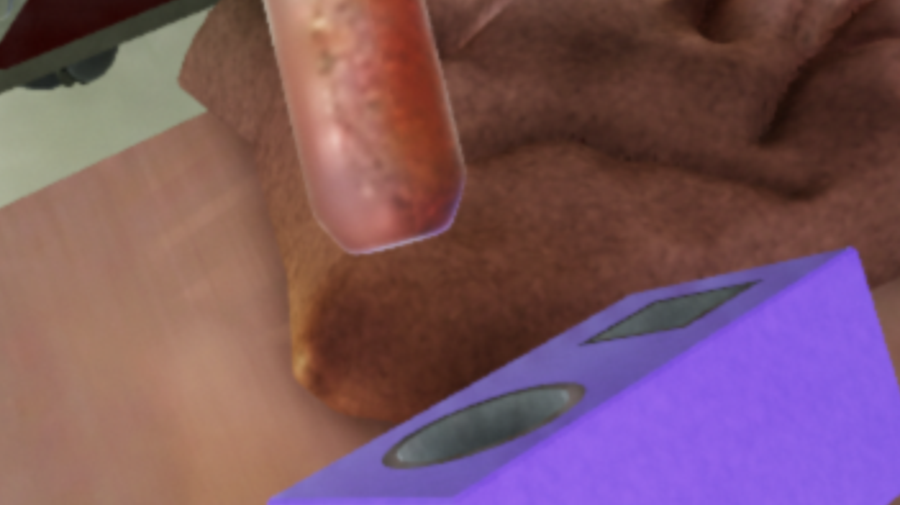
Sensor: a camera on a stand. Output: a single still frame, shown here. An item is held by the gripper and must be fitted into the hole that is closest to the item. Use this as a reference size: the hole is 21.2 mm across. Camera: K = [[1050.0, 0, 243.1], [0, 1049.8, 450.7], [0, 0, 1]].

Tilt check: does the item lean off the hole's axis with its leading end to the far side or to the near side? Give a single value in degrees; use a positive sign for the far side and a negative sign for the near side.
-5
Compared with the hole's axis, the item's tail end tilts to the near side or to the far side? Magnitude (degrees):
far side, 5 deg
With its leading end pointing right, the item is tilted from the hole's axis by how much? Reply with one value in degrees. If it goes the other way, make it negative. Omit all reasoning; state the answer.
-8
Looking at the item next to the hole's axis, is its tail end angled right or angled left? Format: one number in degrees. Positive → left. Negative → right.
-8
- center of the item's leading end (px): [400, 244]
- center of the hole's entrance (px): [481, 424]
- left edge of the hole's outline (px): [396, 455]
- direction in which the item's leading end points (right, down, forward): [0.24, 0.96, 0.10]
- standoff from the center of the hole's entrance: 23.4 mm
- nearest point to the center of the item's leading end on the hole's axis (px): [411, 240]
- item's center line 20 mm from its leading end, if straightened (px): [337, 79]
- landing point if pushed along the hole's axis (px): [469, 426]
